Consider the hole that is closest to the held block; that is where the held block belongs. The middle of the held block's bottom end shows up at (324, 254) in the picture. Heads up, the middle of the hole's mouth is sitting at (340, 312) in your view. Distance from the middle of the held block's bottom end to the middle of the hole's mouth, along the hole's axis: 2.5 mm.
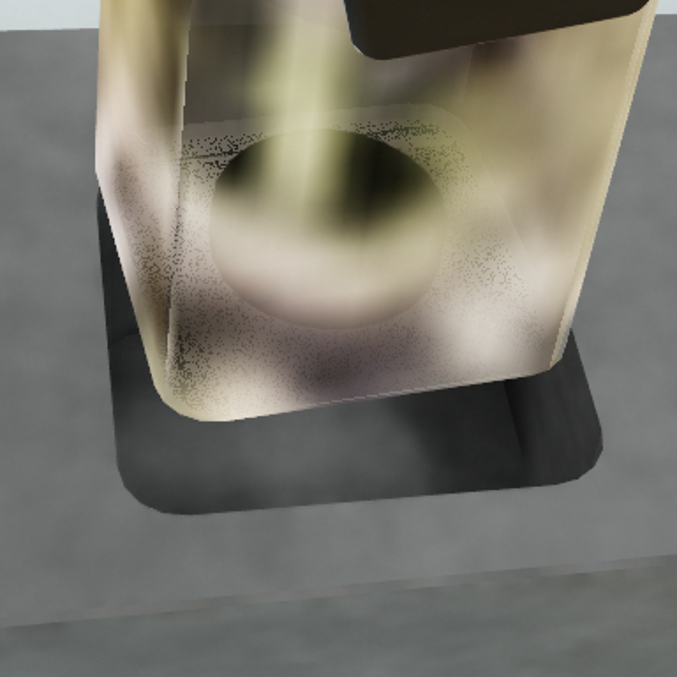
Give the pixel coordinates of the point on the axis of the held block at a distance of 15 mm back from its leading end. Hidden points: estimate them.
(341, 136)
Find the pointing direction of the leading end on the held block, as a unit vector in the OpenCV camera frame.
[-0.16, 0.73, 0.67]
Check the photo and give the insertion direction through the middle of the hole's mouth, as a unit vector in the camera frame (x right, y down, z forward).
[-0.13, 0.71, 0.69]
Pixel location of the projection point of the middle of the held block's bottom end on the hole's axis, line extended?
(343, 294)
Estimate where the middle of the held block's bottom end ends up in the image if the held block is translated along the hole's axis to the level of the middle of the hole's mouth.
(322, 272)
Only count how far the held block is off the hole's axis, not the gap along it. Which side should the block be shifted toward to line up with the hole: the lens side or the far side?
the lens side
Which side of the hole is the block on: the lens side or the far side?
the far side
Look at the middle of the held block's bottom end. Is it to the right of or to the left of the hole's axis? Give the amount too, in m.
0.0022 m left
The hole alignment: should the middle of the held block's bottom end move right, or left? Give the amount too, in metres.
0.0022 m right
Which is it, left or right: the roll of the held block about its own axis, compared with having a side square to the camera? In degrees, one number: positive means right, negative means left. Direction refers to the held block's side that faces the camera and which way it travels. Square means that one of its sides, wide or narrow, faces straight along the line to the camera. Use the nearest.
21
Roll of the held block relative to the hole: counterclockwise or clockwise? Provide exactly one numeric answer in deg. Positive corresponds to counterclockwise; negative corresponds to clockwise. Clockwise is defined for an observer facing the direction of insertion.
7
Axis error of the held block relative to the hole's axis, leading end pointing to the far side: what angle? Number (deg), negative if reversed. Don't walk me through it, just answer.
-2
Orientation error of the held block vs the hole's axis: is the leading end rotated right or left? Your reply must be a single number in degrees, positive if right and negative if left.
-1
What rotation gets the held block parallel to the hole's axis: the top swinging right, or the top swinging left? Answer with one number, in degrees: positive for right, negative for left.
-1
